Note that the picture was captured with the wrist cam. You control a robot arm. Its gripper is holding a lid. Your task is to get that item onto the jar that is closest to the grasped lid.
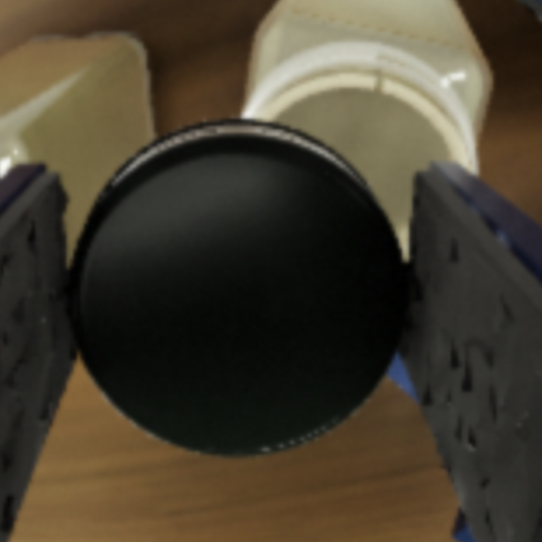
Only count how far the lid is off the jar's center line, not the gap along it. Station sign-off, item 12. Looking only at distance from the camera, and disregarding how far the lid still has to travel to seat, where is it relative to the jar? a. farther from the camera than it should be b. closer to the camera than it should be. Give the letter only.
a
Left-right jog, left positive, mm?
-12.5 mm
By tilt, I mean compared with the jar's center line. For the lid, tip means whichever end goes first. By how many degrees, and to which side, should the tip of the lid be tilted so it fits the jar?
8° to the right
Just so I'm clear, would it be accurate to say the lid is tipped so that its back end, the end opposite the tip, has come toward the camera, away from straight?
Yes
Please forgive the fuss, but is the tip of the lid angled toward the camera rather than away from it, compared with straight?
No
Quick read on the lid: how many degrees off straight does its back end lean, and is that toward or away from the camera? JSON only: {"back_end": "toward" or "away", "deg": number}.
{"back_end": "toward", "deg": 16}
